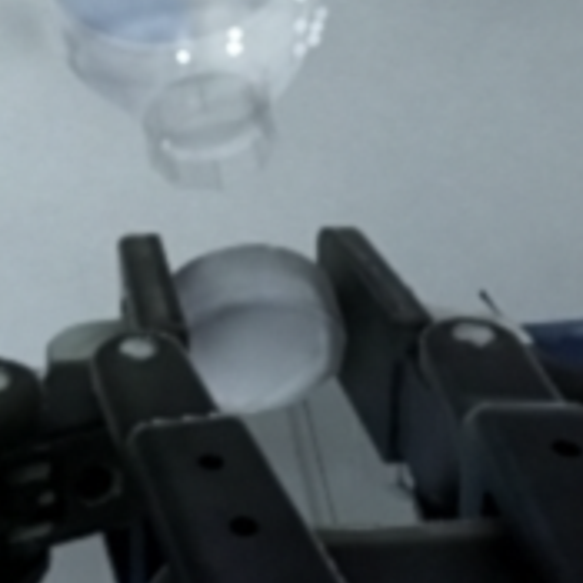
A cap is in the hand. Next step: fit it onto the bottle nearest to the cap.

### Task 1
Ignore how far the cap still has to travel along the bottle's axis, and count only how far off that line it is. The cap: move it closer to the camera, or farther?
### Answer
Closer

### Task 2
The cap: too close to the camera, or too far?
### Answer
Too far

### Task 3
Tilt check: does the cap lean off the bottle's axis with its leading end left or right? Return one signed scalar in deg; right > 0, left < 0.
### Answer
-1

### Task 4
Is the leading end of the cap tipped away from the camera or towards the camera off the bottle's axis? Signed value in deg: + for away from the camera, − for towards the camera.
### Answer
+6

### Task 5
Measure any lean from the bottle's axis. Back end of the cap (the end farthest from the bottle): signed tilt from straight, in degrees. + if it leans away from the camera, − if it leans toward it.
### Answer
-6°
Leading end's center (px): (241, 301)
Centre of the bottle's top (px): (213, 152)
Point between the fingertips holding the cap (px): (237, 283)
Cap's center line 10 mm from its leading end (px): (253, 350)
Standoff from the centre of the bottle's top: 31.3 mm
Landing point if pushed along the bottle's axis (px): (213, 161)
